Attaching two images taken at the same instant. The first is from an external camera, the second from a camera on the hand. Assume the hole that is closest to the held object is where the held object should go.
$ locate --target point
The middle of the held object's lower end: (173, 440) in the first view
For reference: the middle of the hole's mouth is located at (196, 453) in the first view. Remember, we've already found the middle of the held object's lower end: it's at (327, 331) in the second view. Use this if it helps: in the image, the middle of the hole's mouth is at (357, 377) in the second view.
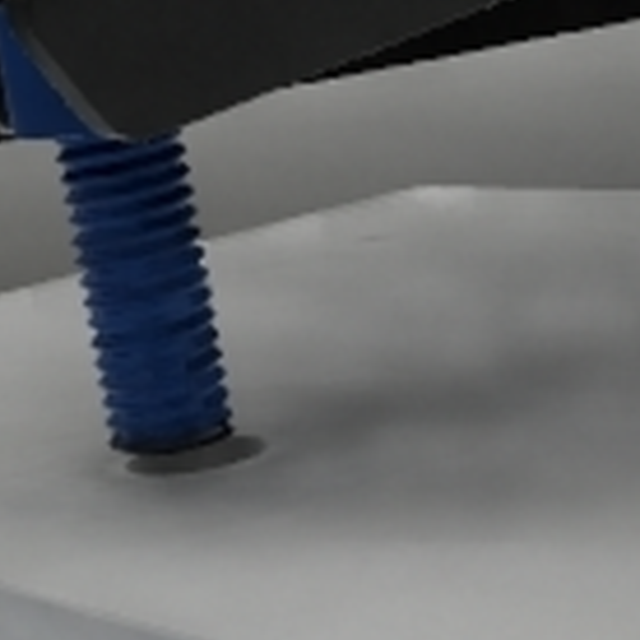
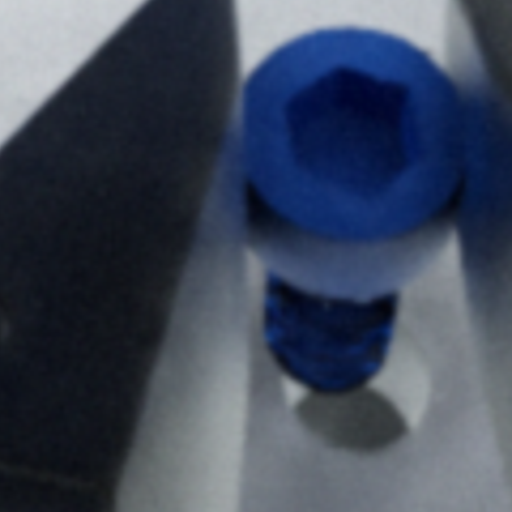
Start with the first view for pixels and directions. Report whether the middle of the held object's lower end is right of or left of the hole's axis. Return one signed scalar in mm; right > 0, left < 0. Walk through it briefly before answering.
Bottom at (173, 440), hole at (196, 453)
Gap along the axis ≈ 1.7 mm
Pushed straight in, it lands at (177, 466)
Its miss has a component of 20.8 px left
Scale that way ≈ 15.91 px/mm
Offset = 20.8 / 15.91 = 1.3 mm
Answer: -1.3

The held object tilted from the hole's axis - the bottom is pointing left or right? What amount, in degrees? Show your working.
Bottom at (173, 440)
10 mm back along its center line: (144, 283)
If it were straight, that would be at (146, 283)
The difference has a component of 1.9 px left
At about 16.37 px/mm, that's 1.9 / 16.37 = 0.1 mm
Its top leans asin(0.1 / 10) = 1° that way, so its bottom points right
Answer: 1° right

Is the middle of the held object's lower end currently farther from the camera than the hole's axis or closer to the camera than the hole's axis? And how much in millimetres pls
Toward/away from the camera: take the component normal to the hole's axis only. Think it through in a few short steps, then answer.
The first view: bottom at (173, 440), hole at (196, 453)
The second view: bottom at (327, 331), hole at (357, 377)
Let g be the gap along the axis, d the offset away from the first view's camera, and s the offset to the right in the first view
s ≈ -1.3 mm
In the first view it looks 1.1 mm out along the axis: 0.97 g + 0.23 d = 1.1
In the second view it looks -2.2 mm across the axis (right is positive): 0.97 d - 0.25 s = -2.2
Solving: g = 1.8 mm, d = -2.6 mm
Answer: 2.6 mm closer
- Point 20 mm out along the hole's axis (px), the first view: (144, 140)
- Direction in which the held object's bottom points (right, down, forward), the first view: [0.16, 0.96, 0.25]
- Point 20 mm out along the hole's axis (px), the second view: (376, 250)
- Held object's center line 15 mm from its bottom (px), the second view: (339, 232)
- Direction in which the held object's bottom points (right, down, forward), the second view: [0.05, 0.60, 0.80]
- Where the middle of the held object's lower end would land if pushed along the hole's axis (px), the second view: (326, 341)
